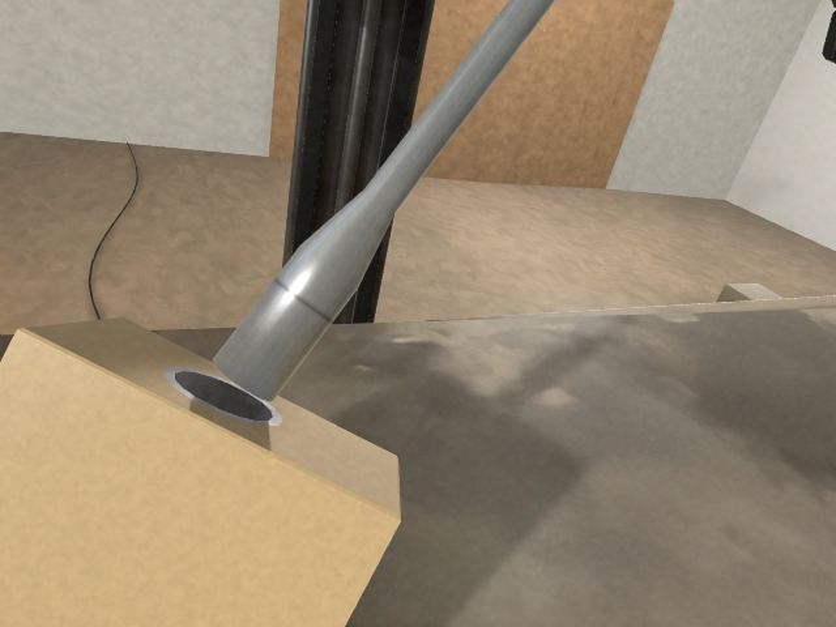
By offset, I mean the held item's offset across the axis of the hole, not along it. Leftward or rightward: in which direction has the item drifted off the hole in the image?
Rightward
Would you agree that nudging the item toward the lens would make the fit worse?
No
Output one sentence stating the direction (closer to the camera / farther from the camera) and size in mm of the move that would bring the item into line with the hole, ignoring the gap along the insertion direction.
Move it 3.0 mm closer to the camera.
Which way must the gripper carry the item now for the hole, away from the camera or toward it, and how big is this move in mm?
Toward the camera, 3.0 mm.
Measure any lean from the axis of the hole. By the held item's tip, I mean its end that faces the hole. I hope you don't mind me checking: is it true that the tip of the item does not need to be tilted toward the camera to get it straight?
Yes
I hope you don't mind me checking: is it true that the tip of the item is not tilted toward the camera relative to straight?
No
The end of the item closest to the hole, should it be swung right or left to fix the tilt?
It should be swung right.
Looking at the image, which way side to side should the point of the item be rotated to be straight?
Right
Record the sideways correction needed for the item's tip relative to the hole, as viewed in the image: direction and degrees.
Right, 8°
